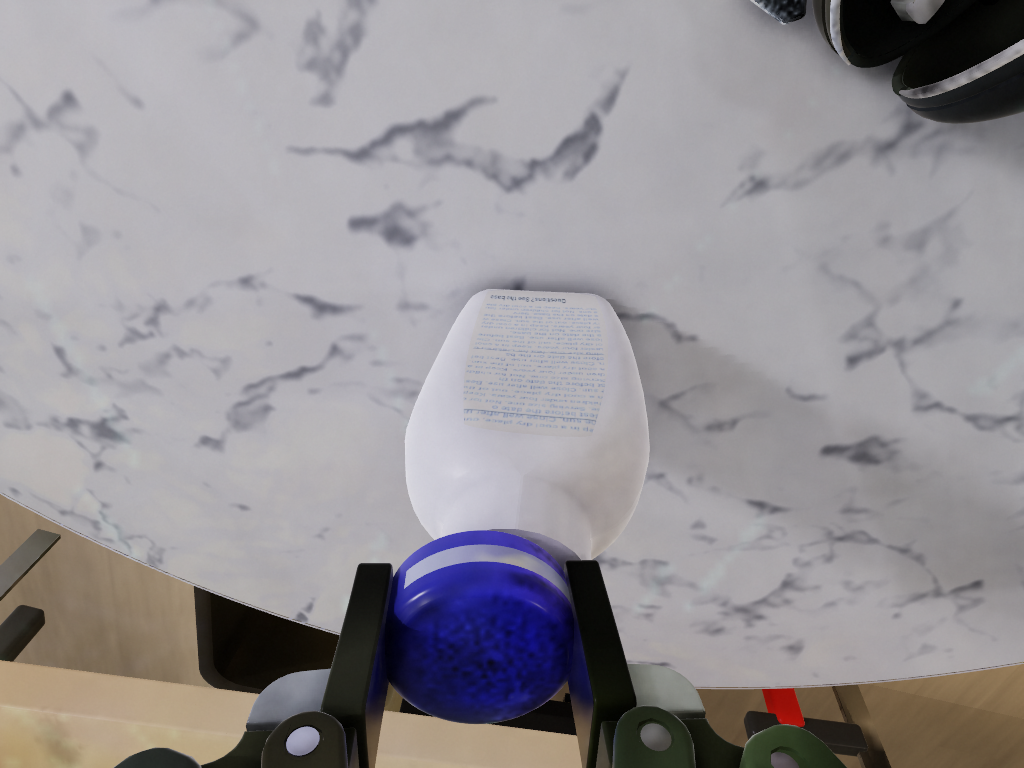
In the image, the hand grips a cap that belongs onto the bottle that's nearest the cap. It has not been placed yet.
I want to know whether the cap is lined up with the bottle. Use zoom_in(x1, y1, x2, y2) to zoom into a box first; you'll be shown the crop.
zoom_in(230, 320, 670, 760)
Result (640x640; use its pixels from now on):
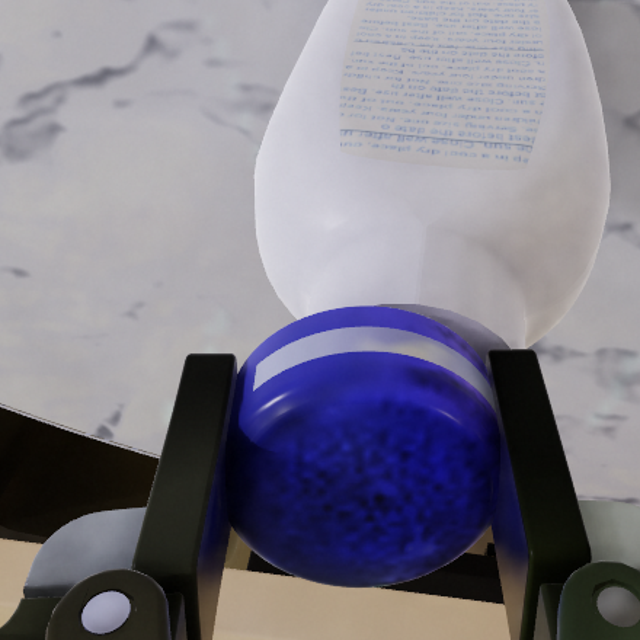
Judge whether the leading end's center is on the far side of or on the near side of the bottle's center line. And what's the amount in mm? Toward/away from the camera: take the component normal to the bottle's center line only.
0.9 mm to the far side
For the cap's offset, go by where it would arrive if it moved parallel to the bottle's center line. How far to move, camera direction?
0.9 mm toward the camera.
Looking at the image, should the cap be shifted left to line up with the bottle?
No
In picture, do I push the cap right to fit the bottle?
Yes
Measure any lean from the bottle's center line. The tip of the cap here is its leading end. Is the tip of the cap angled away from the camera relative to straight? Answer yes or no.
yes
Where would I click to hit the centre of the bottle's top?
(409, 392)
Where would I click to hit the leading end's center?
(362, 412)
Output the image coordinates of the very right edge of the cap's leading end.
(494, 418)
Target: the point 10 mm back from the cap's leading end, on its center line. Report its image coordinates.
(363, 462)
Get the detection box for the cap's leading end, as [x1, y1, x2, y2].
[229, 304, 494, 508]
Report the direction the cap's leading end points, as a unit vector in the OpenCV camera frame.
[-0.05, -0.40, 0.91]
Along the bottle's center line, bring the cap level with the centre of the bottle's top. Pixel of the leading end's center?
(366, 391)
